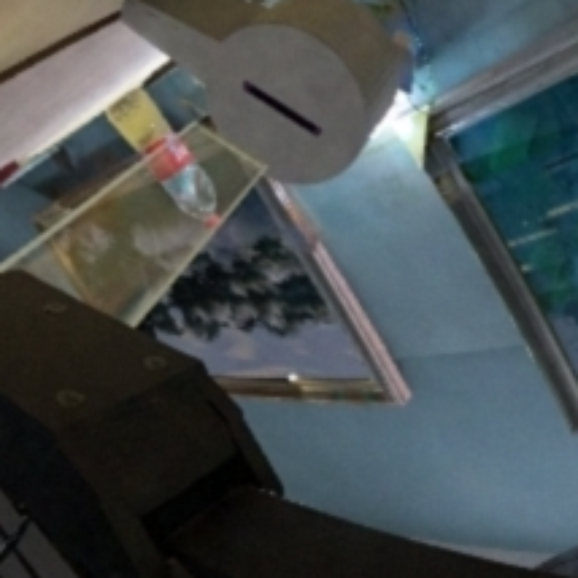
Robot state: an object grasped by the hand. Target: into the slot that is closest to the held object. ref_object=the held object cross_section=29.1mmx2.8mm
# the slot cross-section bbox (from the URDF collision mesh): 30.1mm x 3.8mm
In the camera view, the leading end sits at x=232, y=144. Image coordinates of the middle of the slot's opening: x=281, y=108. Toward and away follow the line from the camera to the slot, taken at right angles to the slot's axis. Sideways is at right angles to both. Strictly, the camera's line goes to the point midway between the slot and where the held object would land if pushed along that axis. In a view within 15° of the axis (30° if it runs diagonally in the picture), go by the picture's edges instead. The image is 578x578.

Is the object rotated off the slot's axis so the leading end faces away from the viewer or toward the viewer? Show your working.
If it were straight, the object would be seen about 42° from end-on
It's seen about 22° from end-on
Its rear end leans 42 - 22 = 20° toward the viewer, so its leading end points away from the viewer
=> Away

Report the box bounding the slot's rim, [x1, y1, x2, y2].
[247, 83, 316, 133]

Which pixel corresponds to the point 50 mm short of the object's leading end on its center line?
x=181, y=194

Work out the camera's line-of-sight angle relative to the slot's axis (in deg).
37°

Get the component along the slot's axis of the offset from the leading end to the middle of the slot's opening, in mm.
33.7 mm

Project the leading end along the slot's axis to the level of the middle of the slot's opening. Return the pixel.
x=275, y=103

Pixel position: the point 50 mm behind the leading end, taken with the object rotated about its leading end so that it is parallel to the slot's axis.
x=144, y=225

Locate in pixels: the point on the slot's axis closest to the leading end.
x=238, y=150
